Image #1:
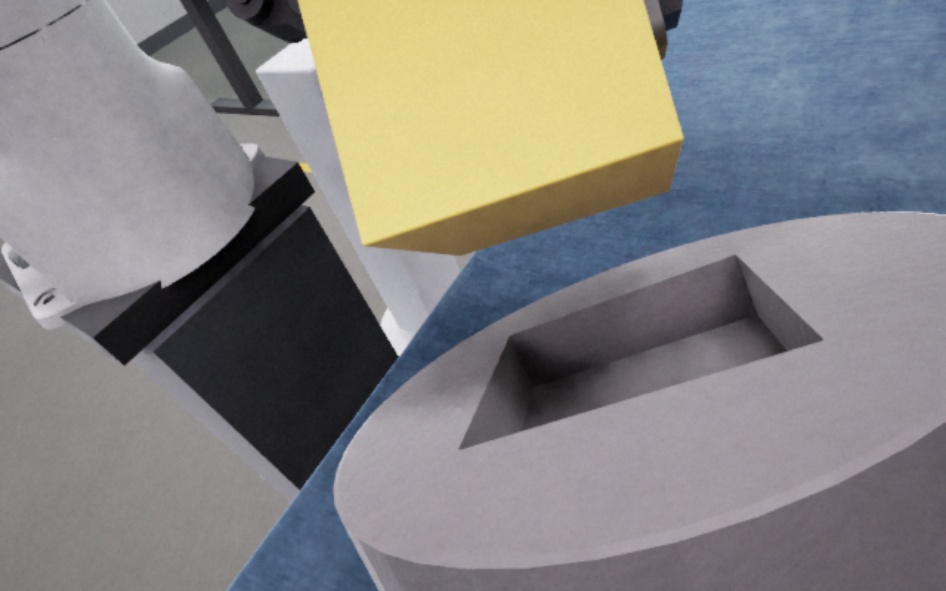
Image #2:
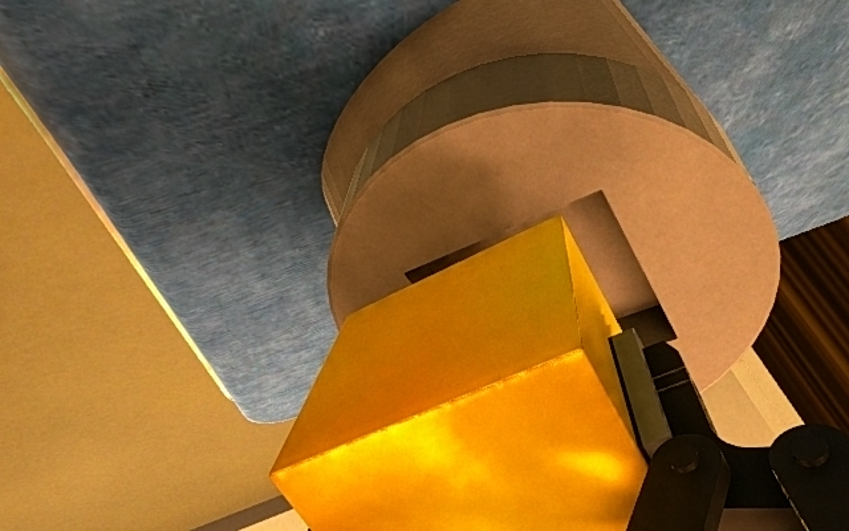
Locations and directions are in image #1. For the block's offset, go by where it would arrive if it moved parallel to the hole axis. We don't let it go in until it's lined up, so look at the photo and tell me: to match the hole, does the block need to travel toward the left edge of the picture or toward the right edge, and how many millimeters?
Toward the right edge, 6.4 mm
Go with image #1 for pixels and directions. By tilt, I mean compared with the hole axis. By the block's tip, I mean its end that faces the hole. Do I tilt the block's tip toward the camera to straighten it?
No.
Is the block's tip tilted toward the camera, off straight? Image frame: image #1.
Yes.
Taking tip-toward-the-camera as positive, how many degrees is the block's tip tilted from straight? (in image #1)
14 degrees
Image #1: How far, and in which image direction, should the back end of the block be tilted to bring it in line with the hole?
7° to the left
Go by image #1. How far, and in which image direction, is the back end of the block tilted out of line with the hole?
7° to the right
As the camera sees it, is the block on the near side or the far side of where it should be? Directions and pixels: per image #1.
the far side
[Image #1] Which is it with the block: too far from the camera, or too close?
Too far from the camera, 14.9 mm.
